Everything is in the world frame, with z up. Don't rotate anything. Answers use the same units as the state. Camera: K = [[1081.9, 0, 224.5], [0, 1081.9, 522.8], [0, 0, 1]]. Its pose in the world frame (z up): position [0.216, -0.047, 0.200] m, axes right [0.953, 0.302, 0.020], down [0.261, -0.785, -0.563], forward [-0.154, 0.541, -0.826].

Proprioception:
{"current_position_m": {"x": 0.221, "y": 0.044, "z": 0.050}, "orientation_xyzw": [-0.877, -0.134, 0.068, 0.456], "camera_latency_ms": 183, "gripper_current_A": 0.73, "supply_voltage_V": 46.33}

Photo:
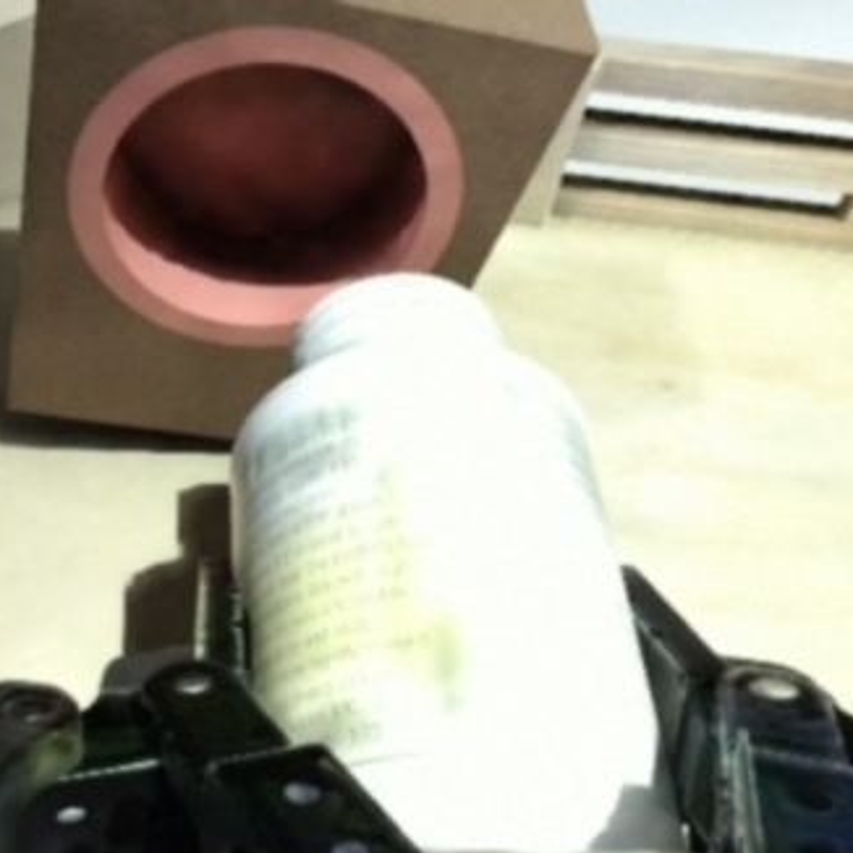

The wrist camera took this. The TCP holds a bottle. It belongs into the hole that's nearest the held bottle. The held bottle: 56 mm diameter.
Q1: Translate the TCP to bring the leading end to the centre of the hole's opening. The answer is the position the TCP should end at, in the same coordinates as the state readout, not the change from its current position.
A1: {"x": 0.193, "y": 0.058, "z": 0.060}
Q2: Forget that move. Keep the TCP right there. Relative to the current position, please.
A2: {"x": 0.000, "y": 0.000, "z": 0.000}
